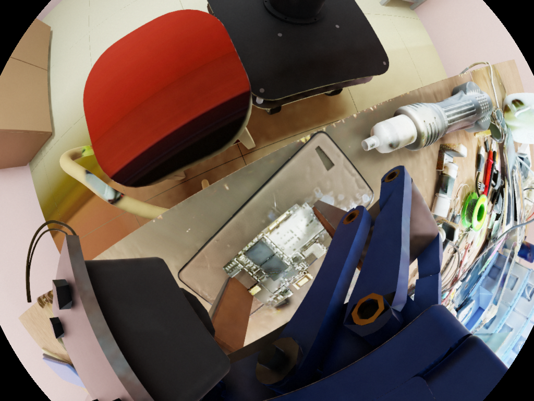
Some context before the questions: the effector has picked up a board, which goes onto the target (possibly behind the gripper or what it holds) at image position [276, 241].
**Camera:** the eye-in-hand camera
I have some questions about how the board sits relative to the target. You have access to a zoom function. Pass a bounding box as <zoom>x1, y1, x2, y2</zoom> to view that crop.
<zoom>130, 80, 440, 390</zoom>
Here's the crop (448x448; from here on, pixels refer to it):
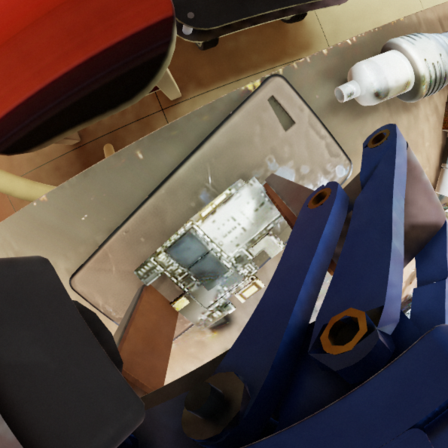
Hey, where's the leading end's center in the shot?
[222, 260]
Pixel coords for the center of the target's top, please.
[211, 232]
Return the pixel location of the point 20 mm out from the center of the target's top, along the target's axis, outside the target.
[218, 249]
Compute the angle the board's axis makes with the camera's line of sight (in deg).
30
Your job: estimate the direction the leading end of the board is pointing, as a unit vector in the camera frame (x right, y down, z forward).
[0.01, -0.22, 0.98]
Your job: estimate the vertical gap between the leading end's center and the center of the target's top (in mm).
24.1
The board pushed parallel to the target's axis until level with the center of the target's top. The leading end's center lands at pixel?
[214, 239]
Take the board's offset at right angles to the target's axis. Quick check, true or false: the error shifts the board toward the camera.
False
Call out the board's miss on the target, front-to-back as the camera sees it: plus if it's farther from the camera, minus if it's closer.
+3.8 mm
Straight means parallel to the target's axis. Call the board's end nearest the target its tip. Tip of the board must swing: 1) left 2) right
1
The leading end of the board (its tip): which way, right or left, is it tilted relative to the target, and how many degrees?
Right, 6°
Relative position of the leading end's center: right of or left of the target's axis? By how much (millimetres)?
0.1 mm right
